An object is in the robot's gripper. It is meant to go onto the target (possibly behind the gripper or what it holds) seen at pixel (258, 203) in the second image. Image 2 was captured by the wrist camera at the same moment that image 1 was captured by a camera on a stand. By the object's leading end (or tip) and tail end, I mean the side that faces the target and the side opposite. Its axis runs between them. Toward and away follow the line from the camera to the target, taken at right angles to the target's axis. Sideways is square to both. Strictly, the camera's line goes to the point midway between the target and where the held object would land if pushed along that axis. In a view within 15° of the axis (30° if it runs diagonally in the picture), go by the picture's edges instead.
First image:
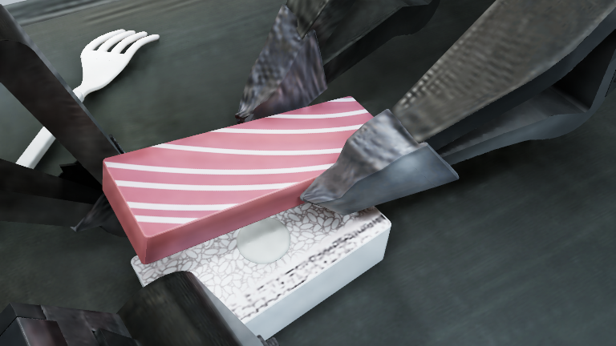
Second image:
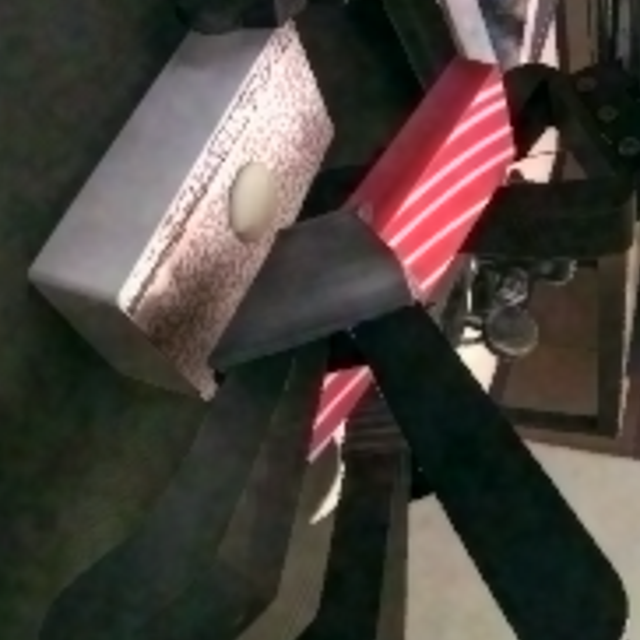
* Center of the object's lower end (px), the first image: [260, 178]
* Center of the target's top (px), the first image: [263, 237]
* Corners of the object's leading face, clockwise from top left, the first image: [99, 189], [340, 118], [391, 169], [143, 266]
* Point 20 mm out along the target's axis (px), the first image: [259, 196]
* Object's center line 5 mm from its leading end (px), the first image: [263, 164]
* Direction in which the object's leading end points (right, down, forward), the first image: [-0.22, 0.70, 0.68]
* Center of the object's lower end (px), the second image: [367, 241]
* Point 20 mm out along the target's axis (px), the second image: [357, 216]
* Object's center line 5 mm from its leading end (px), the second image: [391, 249]
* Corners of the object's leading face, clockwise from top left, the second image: [454, 53], [476, 142], [267, 443], [208, 375]
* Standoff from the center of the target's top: 22.0 mm
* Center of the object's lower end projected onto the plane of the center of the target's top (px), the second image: [258, 226]
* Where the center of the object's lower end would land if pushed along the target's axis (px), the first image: [265, 224]
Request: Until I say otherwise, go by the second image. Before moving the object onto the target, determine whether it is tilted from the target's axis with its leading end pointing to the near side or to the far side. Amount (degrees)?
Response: Far side, 9 degrees
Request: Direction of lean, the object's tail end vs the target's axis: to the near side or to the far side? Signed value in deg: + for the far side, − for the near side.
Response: -9
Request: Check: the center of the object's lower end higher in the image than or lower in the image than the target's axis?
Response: Lower
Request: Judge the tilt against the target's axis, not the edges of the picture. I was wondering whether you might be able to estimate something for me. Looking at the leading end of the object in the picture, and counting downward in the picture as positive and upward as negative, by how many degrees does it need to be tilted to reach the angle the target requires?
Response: +11°
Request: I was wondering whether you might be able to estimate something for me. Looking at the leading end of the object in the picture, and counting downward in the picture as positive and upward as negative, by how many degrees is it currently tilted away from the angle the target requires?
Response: -11°
